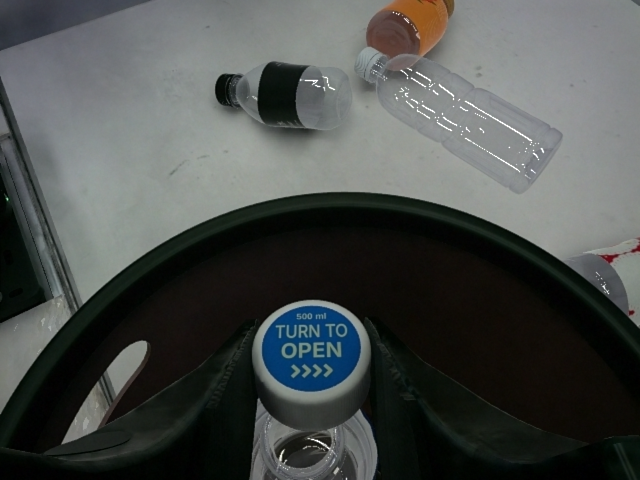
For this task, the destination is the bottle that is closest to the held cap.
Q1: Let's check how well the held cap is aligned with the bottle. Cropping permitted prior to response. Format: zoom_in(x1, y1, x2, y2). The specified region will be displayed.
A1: zoom_in(170, 240, 410, 480)
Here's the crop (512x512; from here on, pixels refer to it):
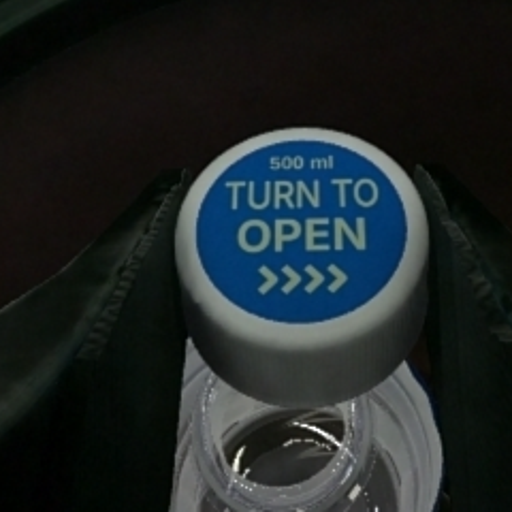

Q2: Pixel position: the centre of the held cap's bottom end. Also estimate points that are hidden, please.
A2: (305, 289)

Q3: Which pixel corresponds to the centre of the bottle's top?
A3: (278, 411)

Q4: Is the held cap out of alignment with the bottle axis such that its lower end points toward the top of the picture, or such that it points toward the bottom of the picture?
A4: Down

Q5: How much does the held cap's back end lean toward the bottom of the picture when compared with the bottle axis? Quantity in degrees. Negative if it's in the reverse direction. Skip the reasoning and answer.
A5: -14

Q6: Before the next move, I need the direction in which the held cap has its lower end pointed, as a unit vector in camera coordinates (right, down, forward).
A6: [0.02, 0.69, 0.72]

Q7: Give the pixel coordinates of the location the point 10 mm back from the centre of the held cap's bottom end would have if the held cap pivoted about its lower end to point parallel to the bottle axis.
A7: (303, 266)

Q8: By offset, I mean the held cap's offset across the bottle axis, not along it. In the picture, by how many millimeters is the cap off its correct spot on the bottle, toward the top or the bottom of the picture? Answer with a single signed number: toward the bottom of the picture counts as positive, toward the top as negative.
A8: -8 mm

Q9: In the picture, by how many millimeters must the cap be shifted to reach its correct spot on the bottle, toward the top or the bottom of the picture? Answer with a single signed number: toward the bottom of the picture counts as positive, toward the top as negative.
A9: +8 mm

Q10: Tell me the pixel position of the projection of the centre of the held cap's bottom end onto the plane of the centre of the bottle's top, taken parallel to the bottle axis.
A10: (309, 360)

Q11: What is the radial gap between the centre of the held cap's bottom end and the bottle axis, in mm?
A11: 9 mm
